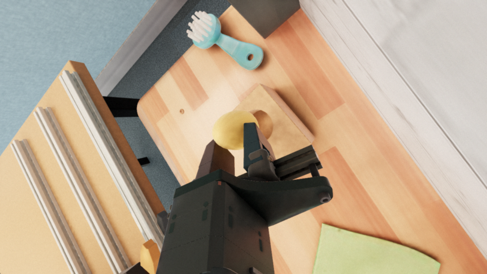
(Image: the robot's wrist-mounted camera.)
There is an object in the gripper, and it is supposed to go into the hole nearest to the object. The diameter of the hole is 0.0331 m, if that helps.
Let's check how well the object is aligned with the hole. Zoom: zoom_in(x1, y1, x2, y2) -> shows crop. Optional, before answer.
zoom_in(190, 60, 300, 170)
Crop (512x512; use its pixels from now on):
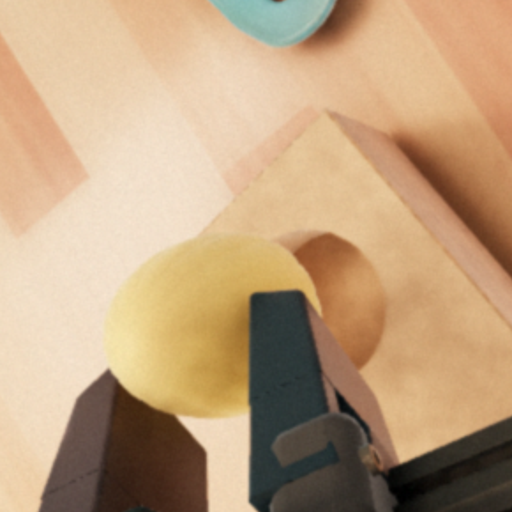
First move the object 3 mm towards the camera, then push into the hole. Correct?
No. Swing the object's rear end 3° away from the camera, pivoting on its leading end. Then make that move, and slide it straight in.
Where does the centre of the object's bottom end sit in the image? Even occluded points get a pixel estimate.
x=235, y=322
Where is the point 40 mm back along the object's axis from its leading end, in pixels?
x=142, y=340
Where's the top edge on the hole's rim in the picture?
x=293, y=230
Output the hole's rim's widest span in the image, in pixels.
161 px
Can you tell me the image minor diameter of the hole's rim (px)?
151 px
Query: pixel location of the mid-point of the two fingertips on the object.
x=216, y=373
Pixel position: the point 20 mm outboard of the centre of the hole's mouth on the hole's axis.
x=273, y=316
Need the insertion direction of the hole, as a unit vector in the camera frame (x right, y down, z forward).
[0.37, -0.10, 0.92]
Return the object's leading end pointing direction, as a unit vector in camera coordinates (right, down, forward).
[0.32, -0.09, 0.94]
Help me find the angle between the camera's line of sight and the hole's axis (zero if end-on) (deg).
19°
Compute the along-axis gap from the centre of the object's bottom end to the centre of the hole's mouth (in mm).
32 mm
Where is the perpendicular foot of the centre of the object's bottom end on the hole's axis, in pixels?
x=250, y=320
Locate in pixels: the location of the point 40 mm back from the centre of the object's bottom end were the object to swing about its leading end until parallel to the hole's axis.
x=128, y=342
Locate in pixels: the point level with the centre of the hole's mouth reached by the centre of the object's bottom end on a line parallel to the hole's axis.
x=293, y=312
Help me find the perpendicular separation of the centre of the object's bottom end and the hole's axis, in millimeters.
3 mm
